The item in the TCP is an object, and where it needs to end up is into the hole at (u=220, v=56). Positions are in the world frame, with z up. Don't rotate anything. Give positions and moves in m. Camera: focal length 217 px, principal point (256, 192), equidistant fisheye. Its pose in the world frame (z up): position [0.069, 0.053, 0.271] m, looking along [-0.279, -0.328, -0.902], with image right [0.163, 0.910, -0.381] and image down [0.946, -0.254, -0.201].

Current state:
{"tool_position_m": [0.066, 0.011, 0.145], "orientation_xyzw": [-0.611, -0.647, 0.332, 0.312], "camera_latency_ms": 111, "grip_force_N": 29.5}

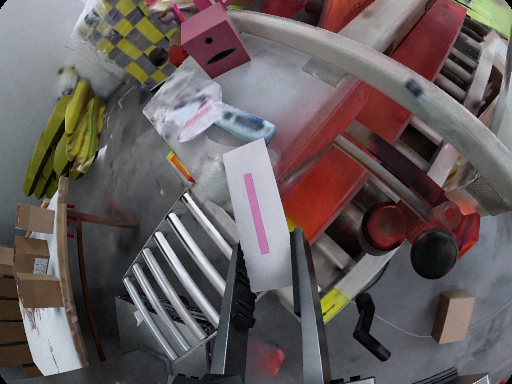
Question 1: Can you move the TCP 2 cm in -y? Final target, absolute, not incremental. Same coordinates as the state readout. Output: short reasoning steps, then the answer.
Now at [0.066, 0.011, 0.145]
Move by [0.000, -0.020, 0.000]
x: 0.066 + 0.000 = 0.066
y: 0.011 - 0.020 = -0.009
z: 0.145 + 0.000 = 0.145
Answer: [0.066, -0.009, 0.145]
